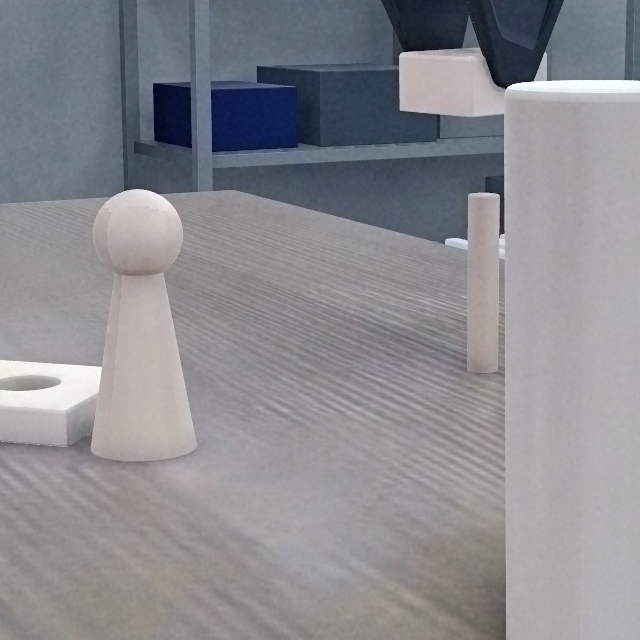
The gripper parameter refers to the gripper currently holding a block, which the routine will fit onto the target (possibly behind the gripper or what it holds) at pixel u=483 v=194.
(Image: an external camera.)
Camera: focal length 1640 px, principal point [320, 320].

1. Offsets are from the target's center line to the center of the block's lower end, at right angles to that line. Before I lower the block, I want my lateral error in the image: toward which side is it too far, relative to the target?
The left.
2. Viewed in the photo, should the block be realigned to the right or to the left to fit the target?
Right
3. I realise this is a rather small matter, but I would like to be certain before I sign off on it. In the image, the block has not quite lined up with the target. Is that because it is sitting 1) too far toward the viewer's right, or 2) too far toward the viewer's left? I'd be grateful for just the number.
2
